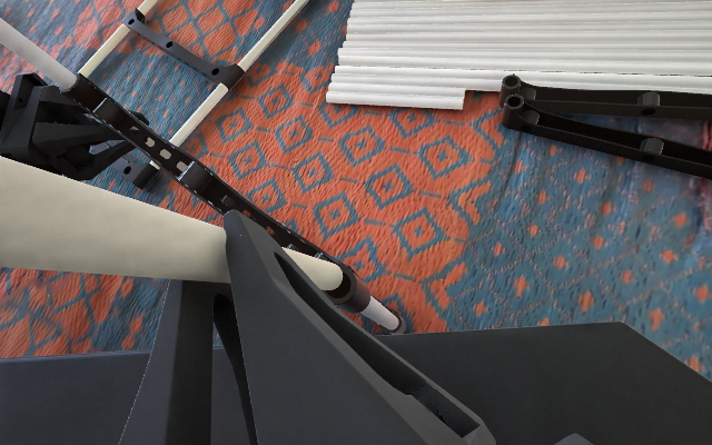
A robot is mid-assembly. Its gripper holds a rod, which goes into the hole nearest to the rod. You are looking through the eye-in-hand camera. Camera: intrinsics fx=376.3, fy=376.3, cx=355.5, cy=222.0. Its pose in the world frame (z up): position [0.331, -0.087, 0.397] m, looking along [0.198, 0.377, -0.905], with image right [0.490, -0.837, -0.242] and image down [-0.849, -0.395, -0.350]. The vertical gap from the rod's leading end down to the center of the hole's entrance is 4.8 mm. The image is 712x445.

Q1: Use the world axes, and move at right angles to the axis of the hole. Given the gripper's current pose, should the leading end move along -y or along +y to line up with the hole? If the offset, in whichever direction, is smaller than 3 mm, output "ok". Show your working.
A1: Move right ≈ 2.9 mm, along [0.51, -0.86, 0.00]
Move toward the bottom of the picture ≈ 3.4 mm, along [-0.86, -0.51, 0.00]
y: 2.9 × -0.86 + 3.4 × -0.51 = -4.2 mm
Final answer: -y

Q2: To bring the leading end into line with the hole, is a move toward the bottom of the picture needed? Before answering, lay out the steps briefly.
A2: Leading end at x=329, y=276, hole at x=338, y=284
Gap along the axis ≈ 4.8 mm
Pushed straight in, it lands at x=332, y=278
Its miss has a component of 6.6 px toward the top of the picture
Scale that way ≈ 1.97 px/mm
Offset = 6.6 / 1.97 = 3.4 mm
Final answer: Yes

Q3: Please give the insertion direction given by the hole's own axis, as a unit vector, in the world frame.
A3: [0.00, 0.00, -1.00]

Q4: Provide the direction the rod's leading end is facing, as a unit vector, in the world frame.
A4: [0.13, 0.10, -0.99]

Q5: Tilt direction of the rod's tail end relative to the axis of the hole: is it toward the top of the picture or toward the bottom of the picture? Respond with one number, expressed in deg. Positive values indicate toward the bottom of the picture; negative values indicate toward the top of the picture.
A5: 10

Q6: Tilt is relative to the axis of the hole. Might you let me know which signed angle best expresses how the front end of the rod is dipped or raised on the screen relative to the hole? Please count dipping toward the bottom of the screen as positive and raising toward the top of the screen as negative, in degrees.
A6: -10°

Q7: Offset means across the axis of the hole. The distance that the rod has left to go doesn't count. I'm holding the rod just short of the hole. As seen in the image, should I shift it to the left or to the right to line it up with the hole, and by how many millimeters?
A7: To the right, 2.9 mm
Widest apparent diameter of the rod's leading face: 27 px
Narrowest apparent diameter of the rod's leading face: 26 px
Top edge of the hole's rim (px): x=338, y=271
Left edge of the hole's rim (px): x=325, y=285
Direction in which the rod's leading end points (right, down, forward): [0.22, 0.19, 0.96]
